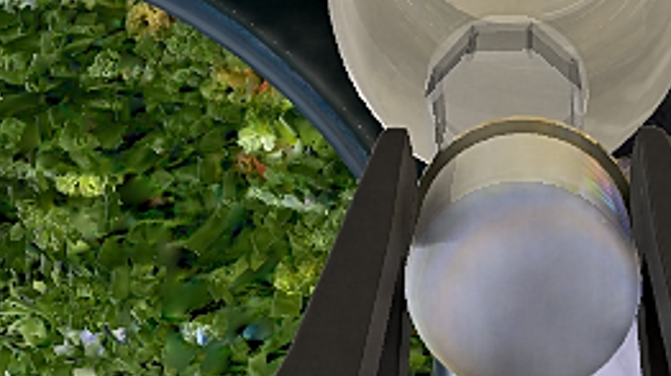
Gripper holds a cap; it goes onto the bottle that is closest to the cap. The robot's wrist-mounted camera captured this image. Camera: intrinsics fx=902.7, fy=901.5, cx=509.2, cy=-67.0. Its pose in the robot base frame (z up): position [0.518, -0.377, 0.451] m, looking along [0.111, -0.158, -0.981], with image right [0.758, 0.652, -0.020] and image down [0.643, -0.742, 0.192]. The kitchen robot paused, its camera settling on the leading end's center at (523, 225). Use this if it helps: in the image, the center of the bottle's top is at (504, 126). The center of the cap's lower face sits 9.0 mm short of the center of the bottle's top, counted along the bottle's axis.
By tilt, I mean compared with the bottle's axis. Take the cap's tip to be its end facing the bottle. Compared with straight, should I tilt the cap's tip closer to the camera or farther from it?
Closer to the camera.
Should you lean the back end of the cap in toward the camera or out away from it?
away
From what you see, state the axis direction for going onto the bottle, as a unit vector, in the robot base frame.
[0.00, 0.00, -1.00]
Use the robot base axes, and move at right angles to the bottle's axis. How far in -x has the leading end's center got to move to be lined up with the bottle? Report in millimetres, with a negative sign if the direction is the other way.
9.6
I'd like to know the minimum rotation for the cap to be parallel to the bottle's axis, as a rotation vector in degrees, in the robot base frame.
[3, 2, 0]
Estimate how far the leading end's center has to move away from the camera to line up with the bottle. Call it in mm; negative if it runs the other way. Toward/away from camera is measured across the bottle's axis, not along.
-11.2
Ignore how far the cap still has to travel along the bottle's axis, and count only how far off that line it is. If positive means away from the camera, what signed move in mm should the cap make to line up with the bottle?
-11.2 mm
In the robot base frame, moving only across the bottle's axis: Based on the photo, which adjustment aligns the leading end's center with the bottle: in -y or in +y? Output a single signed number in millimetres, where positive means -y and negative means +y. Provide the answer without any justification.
-6.6
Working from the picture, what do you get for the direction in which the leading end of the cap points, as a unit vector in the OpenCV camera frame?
[0.02, -0.13, 0.99]
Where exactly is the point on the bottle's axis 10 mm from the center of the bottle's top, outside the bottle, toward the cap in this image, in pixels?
(502, 155)
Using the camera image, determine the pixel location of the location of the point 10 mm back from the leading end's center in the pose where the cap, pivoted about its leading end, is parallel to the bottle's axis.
(523, 263)
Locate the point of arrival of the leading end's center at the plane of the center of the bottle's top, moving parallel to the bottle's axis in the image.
(523, 195)
